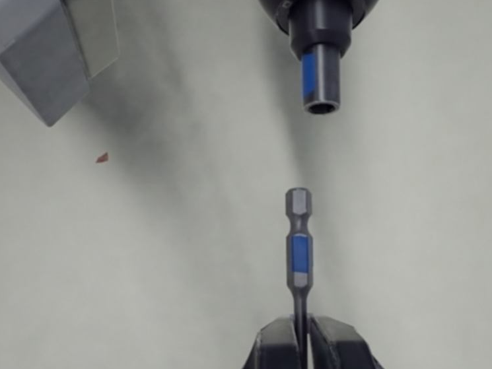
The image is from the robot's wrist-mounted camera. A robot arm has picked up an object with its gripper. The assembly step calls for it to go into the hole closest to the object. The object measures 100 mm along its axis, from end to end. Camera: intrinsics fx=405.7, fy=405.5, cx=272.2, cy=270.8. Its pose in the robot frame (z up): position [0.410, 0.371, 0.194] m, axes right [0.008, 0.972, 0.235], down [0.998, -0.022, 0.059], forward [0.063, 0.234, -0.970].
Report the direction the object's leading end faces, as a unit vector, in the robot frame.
[-0.99, 0.02, -0.12]
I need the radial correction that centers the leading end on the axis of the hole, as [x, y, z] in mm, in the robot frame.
[0.0, 6.7, 0.5]
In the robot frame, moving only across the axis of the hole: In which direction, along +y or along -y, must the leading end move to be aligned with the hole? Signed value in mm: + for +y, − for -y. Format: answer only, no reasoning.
6.7
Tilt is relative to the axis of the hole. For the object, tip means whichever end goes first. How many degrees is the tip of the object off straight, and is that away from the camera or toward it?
4°, away from the camera
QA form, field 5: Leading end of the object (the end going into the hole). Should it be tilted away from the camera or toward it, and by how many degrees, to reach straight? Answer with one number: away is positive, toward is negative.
-4°
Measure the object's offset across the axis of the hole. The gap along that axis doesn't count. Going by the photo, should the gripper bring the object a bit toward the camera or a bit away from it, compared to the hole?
A bit away from the camera, 1.7 mm.
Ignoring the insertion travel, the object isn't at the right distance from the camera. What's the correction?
Move it farther from the camera.
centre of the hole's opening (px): (321, 109)
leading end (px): (298, 189)
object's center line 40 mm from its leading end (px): (300, 340)
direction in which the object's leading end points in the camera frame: [-0.01, -1.00, 0.06]
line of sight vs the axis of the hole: 70°
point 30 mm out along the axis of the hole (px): (323, 221)
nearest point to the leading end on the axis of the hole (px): (322, 190)
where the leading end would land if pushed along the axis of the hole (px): (297, 107)
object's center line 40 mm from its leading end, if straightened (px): (300, 338)
